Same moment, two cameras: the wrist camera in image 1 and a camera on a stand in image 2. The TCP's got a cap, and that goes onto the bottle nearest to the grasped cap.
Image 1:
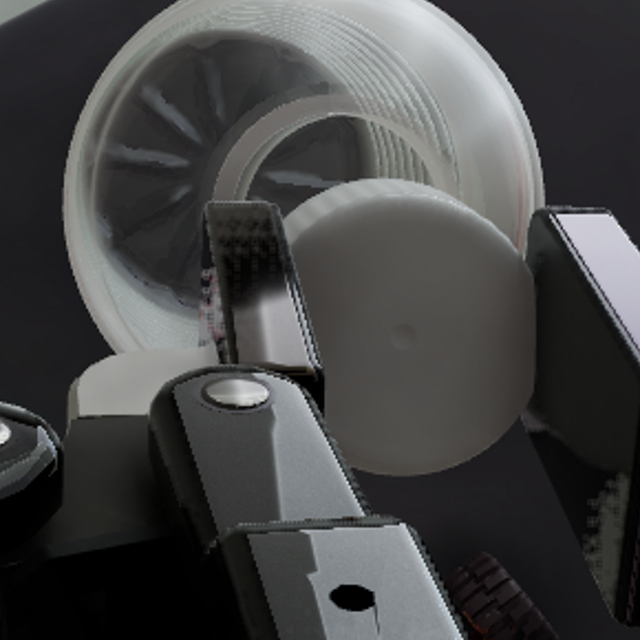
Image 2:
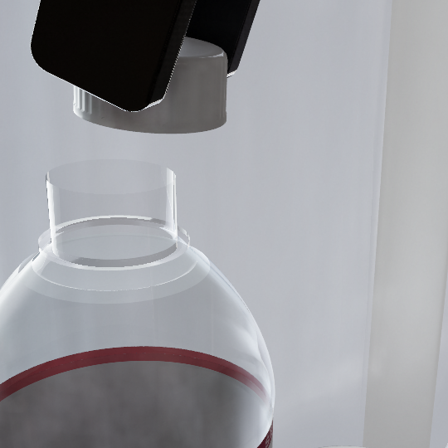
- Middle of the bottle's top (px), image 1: (336, 218)
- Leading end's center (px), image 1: (381, 314)
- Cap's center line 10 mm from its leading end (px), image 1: (398, 331)
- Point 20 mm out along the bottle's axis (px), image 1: (363, 230)
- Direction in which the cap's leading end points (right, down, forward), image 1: [0.05, -0.06, 1.00]
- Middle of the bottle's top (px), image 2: (115, 236)
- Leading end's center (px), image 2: (151, 113)
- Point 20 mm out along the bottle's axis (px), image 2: (110, 138)
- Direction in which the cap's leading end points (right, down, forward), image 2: [-0.14, 0.90, 0.42]
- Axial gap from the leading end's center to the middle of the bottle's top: 26 mm
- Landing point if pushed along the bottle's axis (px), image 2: (155, 241)
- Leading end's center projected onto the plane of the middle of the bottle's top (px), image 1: (345, 288)

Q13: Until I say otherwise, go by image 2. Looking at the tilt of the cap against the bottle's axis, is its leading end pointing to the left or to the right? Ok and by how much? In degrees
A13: 2 degrees left

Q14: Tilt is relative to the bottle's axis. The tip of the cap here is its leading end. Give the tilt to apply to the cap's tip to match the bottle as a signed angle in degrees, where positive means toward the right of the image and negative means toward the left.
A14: +2°

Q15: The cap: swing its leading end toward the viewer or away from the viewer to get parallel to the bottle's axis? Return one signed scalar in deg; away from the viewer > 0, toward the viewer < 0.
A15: -1

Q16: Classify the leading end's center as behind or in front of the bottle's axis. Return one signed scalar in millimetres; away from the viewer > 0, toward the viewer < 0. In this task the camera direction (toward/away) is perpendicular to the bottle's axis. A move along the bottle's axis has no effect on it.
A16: -3

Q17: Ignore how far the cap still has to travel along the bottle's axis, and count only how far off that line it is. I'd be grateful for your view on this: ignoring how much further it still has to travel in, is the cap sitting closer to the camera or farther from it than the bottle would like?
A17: closer
